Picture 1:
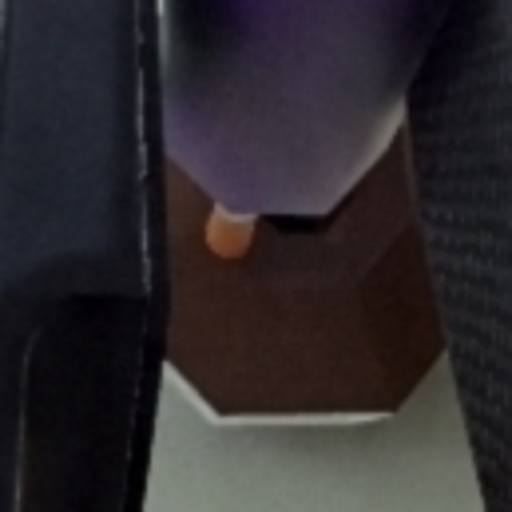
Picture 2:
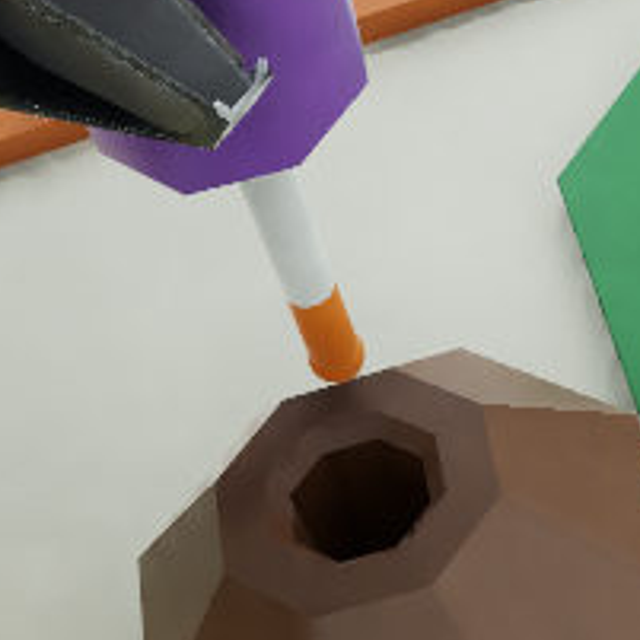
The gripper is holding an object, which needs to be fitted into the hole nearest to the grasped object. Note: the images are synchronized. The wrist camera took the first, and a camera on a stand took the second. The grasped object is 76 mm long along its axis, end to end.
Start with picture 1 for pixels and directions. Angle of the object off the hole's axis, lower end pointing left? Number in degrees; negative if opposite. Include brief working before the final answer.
Lower end at x=226, y=239
50 mm back along its center line: x=291, y=27
If it were straight, that would be at x=258, y=133
The difference has a component of 40.1 px right
At about 14.24 px/mm, that's 40.1 / 14.24 = 2.8 mm
Its top leans asin(2.8 / 50) = 3° that way, so its lower end points left
Answer: 3
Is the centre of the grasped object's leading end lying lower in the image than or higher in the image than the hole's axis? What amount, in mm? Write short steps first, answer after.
Lower end at x=226, y=239, hole at x=300, y=175
Gap along the axis ≈ 2.1 mm
Pushed straight in, it lands at x=225, y=242
Its miss has a component of 67.2 px toward the bottom of the picture
Scale that way ≈ 10.16 px/mm
Offset = 67.2 / 10.16 = 6.6 mm
Answer: lower, 6.6 mm
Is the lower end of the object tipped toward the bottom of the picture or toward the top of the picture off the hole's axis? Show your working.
Lower end at x=226, y=239
50 mm back along its center line: x=291, y=27
If it were straight, that would be at x=258, y=133
The difference has a component of 108.8 px toward the top of the picture
At about 14.23 px/mm, that's 108.8 / 14.23 = 7.6 mm
Its top leans asin(7.6 / 50) = 9° that way, so its lower end points toward the bottom of the picture
Answer: down
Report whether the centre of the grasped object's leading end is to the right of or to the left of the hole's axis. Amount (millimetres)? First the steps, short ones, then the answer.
Lower end at x=226, y=239, hole at x=300, y=175
Gap along the axis ≈ 2.1 mm
Pushed straight in, it lands at x=225, y=242
Its miss has a component of 77.9 px left
Scale that way ≈ 9.74 px/mm
Offset = 77.9 / 9.74 = 8.0 mm
Answer: left, 8.0 mm
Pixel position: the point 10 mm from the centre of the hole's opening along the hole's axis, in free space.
x=309, y=156
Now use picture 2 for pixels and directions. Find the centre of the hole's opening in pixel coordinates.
x=353, y=488
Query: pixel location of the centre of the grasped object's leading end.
x=342, y=369
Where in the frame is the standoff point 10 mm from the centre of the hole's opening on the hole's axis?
x=313, y=408
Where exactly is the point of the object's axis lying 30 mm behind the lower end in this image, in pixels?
x=250, y=135
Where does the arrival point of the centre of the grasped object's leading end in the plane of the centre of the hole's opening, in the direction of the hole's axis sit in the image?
x=350, y=386
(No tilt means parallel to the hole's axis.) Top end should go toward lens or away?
away
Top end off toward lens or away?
toward
